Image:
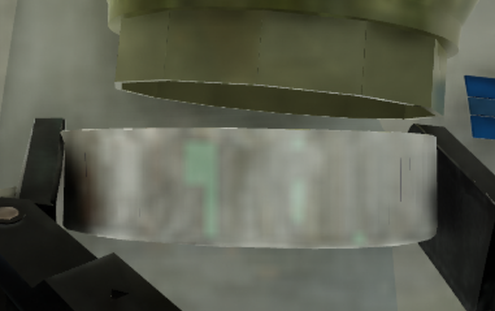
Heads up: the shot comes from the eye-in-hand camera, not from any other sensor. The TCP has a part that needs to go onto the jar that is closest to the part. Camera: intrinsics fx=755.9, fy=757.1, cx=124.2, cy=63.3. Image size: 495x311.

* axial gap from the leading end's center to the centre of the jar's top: 7 mm
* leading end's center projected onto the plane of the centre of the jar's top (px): (243, 99)
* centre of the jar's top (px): (269, 103)
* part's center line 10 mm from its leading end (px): (240, 183)
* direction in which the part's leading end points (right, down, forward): [0.02, -0.99, 0.12]
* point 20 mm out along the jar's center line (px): (261, 198)
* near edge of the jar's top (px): (274, 89)
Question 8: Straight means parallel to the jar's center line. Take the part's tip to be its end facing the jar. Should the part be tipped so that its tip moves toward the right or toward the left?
Its tip should move toward the right.
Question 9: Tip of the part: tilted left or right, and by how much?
Left by 5°
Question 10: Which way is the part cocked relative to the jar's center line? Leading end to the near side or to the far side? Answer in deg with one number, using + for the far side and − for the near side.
0
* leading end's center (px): (240, 134)
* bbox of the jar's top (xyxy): [114, 82, 441, 120]
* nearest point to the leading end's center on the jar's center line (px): (266, 137)
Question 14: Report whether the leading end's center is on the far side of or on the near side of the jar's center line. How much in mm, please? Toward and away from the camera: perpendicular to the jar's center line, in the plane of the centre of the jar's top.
Can't tell exactly from this view: somewhere between 19 mm to the near side and 2 mm to the near side. I'd look again from closer, or from another side.
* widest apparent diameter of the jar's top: 329 px
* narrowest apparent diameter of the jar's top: 22 px
